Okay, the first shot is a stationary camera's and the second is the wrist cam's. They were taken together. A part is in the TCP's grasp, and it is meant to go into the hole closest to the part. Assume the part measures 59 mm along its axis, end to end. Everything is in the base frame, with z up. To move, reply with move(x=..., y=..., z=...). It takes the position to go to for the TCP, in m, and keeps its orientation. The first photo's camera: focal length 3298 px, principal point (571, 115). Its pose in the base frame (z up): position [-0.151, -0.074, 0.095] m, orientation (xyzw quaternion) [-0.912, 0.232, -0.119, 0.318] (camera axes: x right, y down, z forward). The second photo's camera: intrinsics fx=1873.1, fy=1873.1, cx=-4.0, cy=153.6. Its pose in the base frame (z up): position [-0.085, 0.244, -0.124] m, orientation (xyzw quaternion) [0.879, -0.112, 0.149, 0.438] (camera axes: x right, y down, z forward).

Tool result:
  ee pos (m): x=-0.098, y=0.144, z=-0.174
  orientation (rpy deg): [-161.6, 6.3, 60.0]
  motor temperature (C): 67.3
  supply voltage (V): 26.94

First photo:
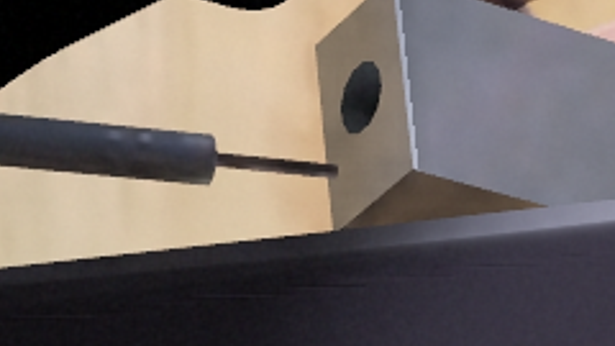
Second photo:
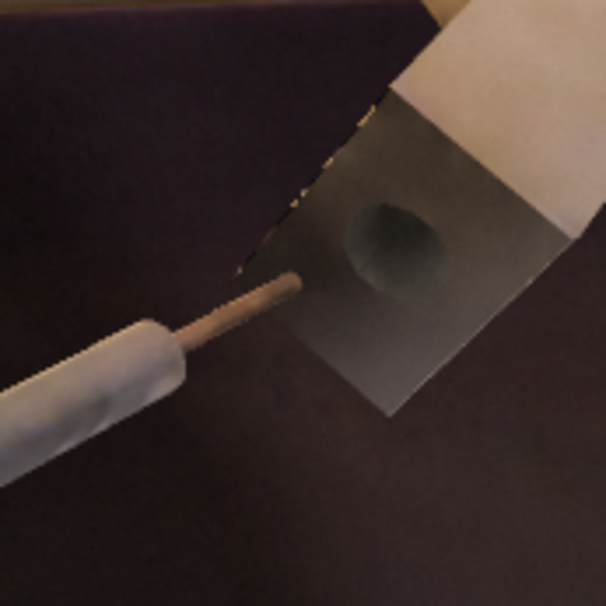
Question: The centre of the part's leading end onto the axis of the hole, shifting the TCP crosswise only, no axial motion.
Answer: move(x=-0.093, y=0.150, z=-0.170)
